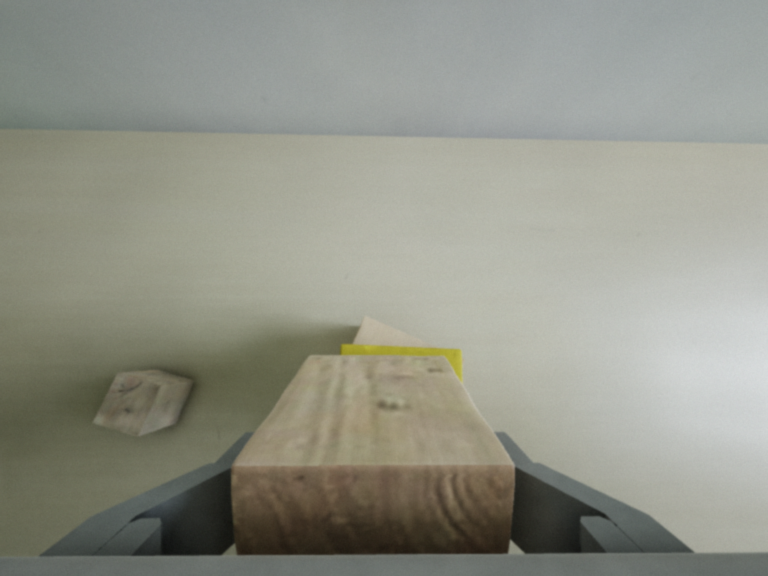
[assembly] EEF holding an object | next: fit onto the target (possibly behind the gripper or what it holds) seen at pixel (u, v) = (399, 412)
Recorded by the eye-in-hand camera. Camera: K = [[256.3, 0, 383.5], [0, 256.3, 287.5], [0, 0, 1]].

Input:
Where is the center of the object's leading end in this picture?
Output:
(376,417)

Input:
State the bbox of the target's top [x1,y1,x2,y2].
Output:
[328, 343, 467, 490]

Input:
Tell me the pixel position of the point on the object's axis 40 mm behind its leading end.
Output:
(374,529)

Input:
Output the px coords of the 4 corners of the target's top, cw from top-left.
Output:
(339,343), (462,348), (467,490), (328,485)

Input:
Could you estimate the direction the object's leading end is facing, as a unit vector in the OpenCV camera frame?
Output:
[-0.02, -0.12, 0.99]

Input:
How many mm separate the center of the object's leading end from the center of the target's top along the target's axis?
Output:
Can't tell exactly when looking along the axis: about 14 to 28 mm. A side view would settle it.

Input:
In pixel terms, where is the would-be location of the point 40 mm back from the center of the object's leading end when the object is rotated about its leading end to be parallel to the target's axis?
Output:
(376,461)

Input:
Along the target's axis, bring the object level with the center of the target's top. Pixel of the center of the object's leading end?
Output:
(376,405)

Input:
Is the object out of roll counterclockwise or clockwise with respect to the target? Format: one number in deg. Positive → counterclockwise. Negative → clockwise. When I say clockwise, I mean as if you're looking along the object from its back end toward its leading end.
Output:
+2

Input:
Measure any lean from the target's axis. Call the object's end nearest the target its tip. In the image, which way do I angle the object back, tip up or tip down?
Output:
Tip down

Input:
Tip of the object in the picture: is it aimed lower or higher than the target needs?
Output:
higher

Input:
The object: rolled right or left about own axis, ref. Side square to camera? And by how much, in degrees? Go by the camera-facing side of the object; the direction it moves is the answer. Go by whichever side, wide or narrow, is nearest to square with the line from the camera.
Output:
left, 1 degree

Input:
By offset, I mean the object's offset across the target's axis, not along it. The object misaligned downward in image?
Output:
No

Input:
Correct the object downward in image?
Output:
Yes

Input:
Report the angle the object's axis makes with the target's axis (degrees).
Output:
21 degrees
